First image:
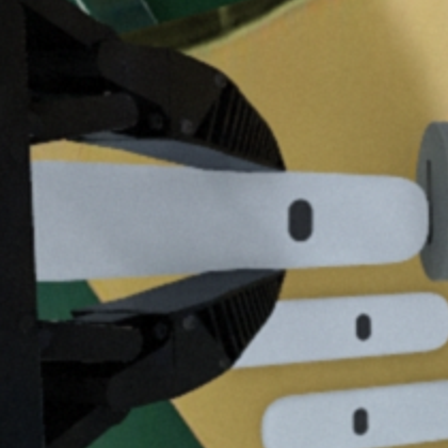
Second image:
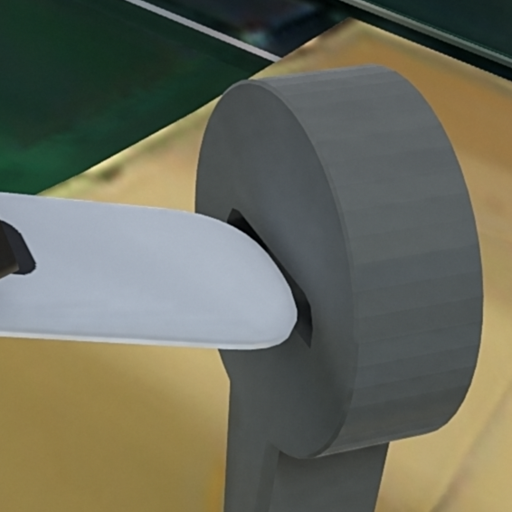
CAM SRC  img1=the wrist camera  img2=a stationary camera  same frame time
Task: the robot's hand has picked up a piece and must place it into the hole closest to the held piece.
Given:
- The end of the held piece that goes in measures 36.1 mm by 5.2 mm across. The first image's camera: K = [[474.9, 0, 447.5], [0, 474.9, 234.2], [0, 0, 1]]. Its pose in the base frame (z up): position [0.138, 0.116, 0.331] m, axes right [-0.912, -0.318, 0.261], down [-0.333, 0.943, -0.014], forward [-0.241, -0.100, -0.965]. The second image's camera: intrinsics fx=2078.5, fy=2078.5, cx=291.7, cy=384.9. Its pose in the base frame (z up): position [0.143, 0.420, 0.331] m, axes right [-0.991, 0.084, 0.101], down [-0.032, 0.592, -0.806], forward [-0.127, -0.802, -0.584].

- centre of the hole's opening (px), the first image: [429, 202]
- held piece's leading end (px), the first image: [428, 219]
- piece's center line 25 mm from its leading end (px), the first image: [378, 219]
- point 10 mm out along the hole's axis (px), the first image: [408, 201]
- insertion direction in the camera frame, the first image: [0.97, -0.01, 0.26]
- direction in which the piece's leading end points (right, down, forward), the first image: [0.86, -0.02, 0.51]
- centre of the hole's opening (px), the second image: [268, 271]
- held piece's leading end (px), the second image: [281, 281]
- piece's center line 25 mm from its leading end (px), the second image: [167, 272]
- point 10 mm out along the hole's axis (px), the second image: [221, 279]
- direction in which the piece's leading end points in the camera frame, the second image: [0.84, 0.04, 0.54]
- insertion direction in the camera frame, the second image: [0.90, -0.17, 0.40]
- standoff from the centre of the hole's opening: 1.4 mm
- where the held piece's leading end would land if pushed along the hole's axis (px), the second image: [288, 280]
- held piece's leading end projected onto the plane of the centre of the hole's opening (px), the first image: [431, 219]
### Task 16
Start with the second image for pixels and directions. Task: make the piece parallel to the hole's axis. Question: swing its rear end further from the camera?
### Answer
yes
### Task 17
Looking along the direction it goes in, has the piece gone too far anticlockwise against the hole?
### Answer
No
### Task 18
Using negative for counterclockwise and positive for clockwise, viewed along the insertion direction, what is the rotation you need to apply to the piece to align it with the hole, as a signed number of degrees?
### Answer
-6°
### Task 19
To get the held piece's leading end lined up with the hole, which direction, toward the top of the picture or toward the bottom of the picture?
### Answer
up
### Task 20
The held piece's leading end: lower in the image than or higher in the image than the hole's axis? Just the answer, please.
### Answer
lower
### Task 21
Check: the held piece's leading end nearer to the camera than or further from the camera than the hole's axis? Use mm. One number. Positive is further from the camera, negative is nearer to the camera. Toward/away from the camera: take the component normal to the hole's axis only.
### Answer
-8.9
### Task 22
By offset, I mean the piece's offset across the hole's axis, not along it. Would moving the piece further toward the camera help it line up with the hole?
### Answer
No
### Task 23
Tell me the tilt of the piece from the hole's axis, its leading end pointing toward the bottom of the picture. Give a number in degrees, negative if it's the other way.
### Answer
12
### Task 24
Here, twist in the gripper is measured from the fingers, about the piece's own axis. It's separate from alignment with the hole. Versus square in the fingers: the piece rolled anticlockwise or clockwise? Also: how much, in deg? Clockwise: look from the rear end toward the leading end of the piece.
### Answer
clockwise, 1°
